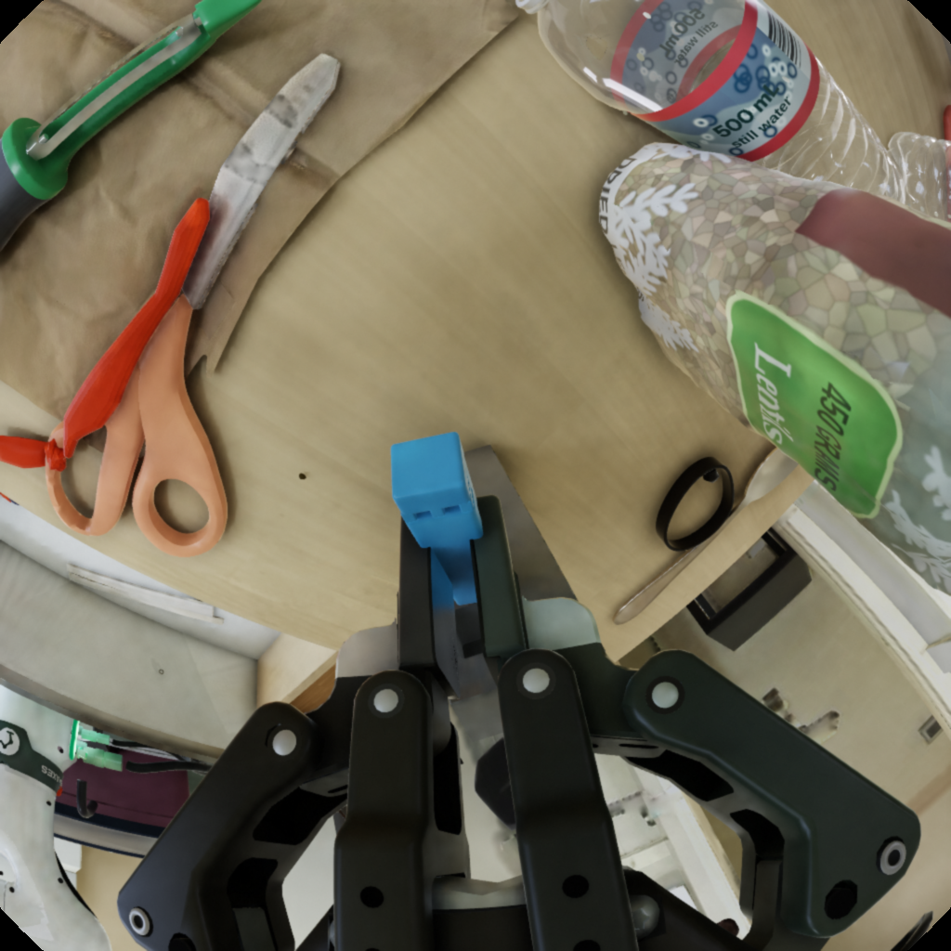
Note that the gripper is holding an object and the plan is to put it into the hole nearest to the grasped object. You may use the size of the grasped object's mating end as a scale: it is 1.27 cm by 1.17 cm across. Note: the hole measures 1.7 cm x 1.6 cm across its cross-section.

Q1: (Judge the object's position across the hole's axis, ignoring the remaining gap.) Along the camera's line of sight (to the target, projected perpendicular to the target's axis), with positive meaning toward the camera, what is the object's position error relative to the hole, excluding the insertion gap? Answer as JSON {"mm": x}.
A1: {"mm": -12}

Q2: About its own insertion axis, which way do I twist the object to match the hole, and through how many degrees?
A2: Counterclockwise, through 10 degrees.

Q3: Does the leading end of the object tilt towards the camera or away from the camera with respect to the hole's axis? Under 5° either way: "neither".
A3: away

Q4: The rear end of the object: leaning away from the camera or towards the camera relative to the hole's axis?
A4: towards

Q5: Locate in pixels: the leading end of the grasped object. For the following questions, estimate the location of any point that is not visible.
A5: (477, 584)

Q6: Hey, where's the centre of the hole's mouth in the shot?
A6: (483, 625)

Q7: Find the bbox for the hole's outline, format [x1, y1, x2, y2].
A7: [446, 593, 523, 659]

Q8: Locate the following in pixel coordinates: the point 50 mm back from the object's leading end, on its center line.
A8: (439, 496)

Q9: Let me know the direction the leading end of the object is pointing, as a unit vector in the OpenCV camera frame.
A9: [0.14, 0.53, 0.84]

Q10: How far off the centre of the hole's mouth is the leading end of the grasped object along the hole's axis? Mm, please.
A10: 3 mm

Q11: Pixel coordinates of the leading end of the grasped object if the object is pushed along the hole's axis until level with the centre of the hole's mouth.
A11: (479, 591)

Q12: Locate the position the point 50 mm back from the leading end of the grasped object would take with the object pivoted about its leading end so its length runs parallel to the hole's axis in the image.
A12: (438, 435)

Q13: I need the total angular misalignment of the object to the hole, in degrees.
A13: 19°
